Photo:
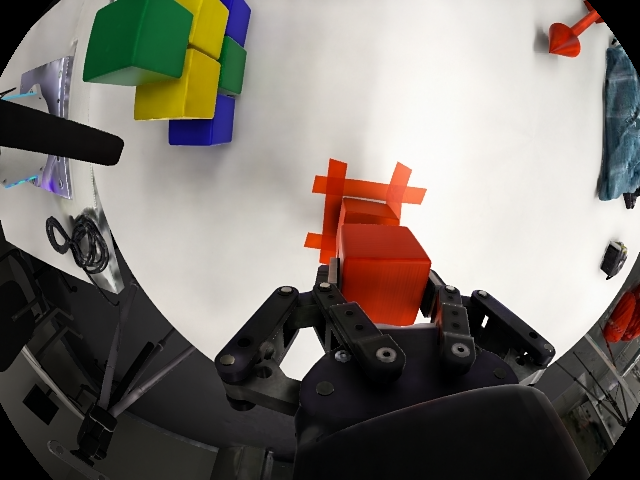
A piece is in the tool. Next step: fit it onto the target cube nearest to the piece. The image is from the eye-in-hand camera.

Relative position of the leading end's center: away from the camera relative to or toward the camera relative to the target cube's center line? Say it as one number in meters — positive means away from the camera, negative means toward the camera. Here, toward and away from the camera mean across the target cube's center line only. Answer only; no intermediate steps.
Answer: -0.006
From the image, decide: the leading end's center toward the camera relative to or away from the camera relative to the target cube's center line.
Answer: Toward
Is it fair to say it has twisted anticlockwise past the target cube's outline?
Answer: Yes
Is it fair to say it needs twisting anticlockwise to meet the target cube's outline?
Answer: No
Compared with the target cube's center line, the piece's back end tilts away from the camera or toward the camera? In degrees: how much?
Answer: Away, 0.4°
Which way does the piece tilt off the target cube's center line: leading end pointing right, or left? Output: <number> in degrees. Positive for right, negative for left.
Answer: 0.3
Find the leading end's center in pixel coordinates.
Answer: (372, 255)
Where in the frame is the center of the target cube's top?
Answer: (368, 241)
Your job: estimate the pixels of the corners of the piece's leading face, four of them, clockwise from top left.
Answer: (340, 222), (409, 225), (398, 283), (337, 282)
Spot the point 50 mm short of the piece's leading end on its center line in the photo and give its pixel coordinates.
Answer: (383, 297)
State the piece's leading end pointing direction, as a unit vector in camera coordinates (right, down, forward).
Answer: [0.06, -0.42, 0.91]
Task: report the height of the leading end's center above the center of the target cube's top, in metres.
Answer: 0.036 m
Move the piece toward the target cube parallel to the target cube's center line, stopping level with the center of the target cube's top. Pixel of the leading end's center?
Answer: (366, 235)
